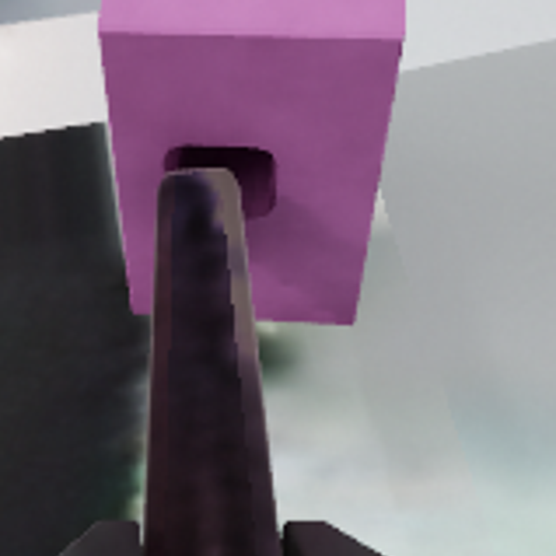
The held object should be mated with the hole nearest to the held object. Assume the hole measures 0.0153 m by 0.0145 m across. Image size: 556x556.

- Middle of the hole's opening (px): x=220, y=183
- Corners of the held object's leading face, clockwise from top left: x=157, y=166, x=235, y=160, x=238, y=222, x=164, y=227
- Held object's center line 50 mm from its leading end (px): x=209, y=493
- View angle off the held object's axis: 38°
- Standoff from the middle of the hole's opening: 2.1 mm
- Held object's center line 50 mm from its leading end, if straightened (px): x=159, y=535
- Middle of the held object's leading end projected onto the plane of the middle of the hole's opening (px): x=200, y=183
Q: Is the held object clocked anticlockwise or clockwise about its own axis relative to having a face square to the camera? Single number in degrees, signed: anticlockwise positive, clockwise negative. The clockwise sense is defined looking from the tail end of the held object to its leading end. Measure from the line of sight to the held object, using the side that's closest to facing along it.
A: 2
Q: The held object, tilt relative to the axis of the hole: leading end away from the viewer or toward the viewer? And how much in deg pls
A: Away, 11°
